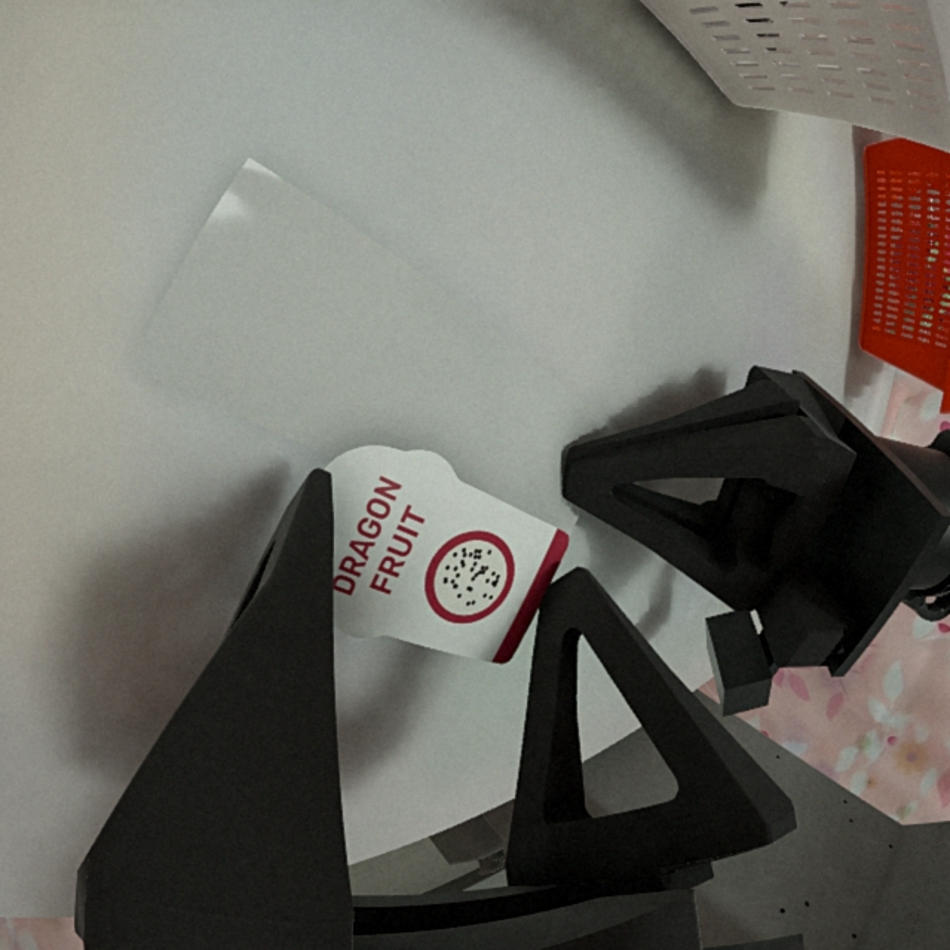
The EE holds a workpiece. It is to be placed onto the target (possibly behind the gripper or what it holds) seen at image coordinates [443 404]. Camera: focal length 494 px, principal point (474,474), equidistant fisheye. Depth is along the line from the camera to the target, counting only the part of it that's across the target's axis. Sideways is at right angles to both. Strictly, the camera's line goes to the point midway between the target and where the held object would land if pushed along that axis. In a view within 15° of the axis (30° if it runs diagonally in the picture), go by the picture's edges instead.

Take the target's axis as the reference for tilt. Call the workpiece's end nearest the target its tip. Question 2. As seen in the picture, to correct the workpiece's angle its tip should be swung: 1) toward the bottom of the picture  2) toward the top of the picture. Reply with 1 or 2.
2
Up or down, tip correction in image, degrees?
Up 4°
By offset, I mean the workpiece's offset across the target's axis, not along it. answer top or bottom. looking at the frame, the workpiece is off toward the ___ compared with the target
bottom
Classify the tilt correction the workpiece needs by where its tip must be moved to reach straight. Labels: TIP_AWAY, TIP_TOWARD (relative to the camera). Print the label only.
TIP_TOWARD
